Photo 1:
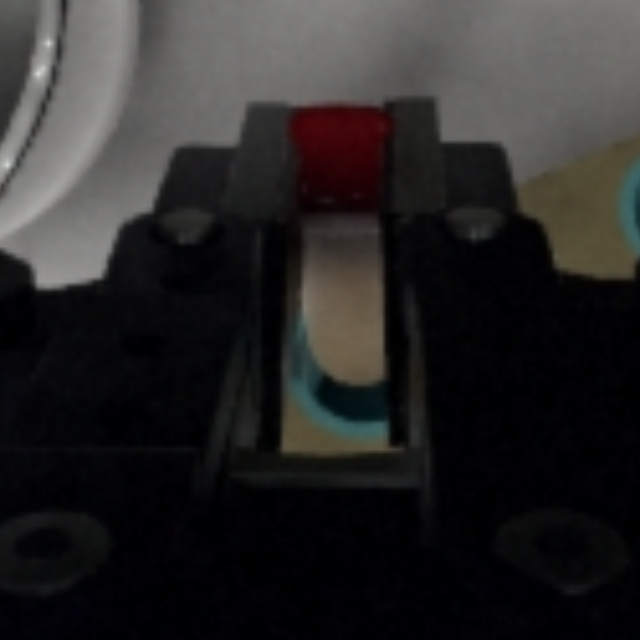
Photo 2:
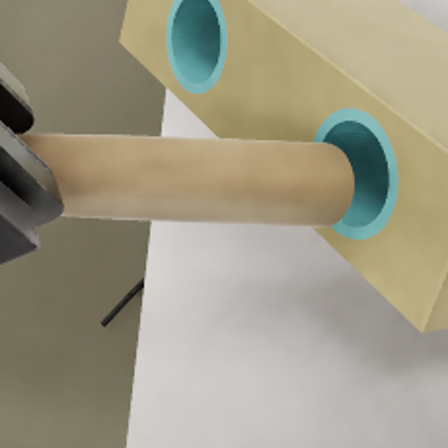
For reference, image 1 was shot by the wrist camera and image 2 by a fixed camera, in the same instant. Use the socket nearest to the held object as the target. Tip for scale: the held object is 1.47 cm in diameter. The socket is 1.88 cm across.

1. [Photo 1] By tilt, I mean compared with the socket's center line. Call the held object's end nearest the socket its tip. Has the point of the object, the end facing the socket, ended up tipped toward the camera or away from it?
Away from it
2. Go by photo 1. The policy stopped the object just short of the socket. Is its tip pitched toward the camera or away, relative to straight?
Its tip is pitched away from the camera.
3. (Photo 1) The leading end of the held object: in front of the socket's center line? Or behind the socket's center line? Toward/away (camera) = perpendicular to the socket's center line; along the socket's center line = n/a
behind
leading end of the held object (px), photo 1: (359, 330)
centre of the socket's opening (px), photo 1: (365, 356)
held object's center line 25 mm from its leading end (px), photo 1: (354, 290)
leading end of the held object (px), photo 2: (322, 185)
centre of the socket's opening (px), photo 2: (351, 174)
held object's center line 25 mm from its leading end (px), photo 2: (210, 180)
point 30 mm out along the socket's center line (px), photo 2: (206, 189)
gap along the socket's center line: 6 mm
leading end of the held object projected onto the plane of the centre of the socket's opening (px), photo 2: (348, 182)
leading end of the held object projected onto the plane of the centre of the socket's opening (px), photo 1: (361, 345)
